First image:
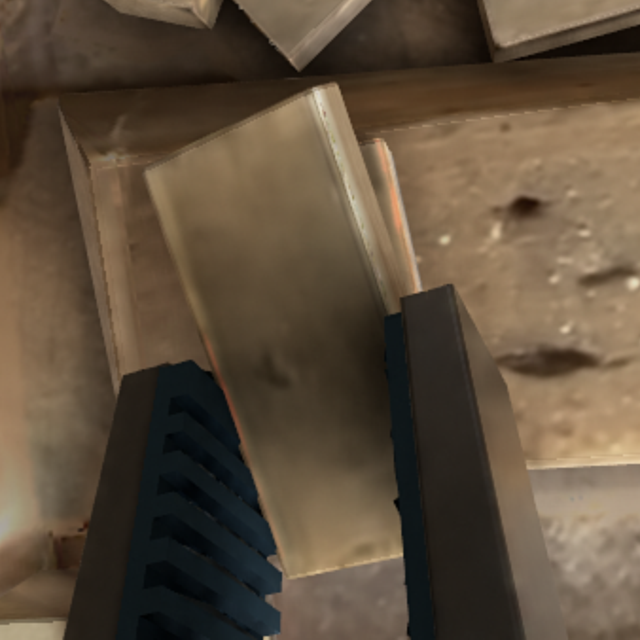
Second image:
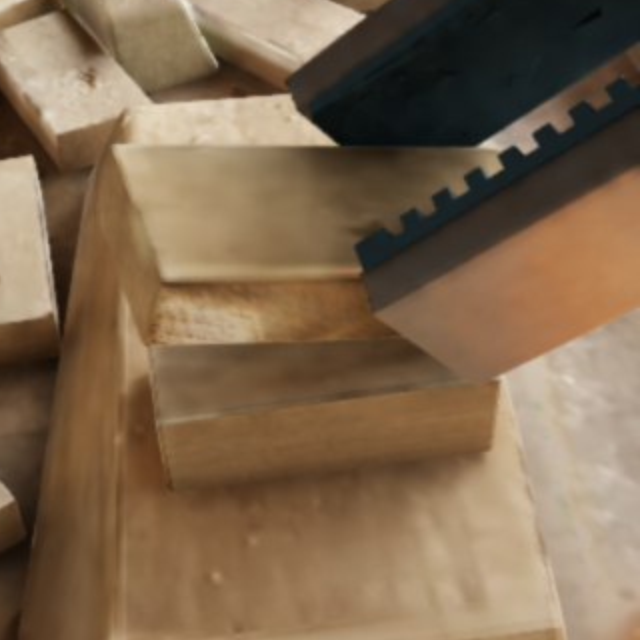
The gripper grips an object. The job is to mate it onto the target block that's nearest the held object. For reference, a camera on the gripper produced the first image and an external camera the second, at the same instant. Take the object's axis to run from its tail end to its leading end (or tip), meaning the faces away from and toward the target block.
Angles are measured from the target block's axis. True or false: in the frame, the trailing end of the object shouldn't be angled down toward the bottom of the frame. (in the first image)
True
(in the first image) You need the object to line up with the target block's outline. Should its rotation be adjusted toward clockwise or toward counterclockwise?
It should be adjusted toward clockwise.
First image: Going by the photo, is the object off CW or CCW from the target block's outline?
It's off 4.1° CCW.
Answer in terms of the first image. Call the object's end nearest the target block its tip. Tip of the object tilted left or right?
Right
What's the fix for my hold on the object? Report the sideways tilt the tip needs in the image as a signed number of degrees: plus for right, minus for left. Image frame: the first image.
-3.9°
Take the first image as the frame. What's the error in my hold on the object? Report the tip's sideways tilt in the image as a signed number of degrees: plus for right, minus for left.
3.9°
